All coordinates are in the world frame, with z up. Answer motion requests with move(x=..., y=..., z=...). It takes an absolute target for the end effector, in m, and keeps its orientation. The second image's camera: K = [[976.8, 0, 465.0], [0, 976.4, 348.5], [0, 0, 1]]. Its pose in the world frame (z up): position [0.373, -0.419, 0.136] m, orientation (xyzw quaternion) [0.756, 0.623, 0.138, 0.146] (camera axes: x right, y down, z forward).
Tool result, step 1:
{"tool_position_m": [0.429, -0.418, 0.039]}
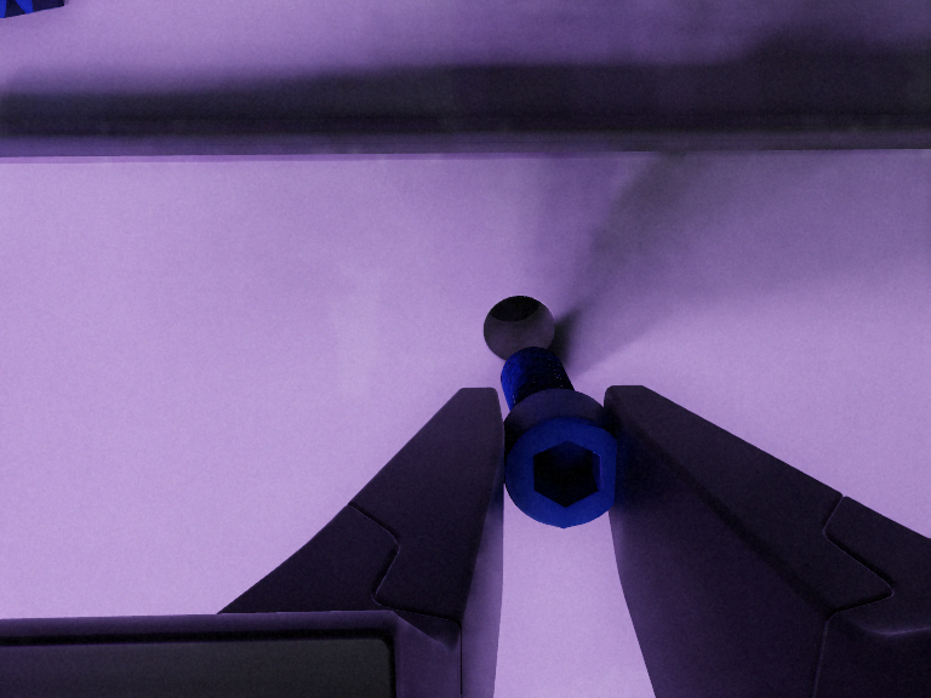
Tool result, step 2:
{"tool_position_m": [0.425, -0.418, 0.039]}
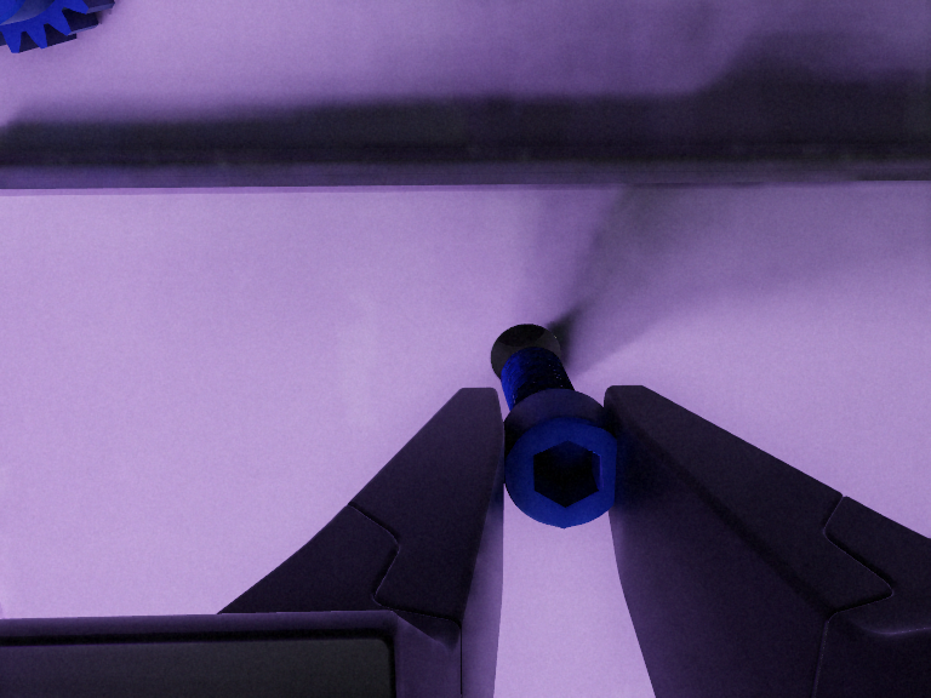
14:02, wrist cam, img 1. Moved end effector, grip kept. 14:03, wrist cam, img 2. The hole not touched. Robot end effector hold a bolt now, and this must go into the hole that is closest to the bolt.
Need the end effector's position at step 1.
[0.429, -0.418, 0.039]
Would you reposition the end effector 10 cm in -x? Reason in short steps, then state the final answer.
Now at [0.425, -0.418, 0.039]
Move by [-0.100, 0.000, 0.000]
x: 0.425 - 0.100 = 0.325
y: -0.418 + 0.000 = -0.418
z: 0.039 + 0.000 = 0.039
=> move(x=0.325, y=-0.418, z=0.039)
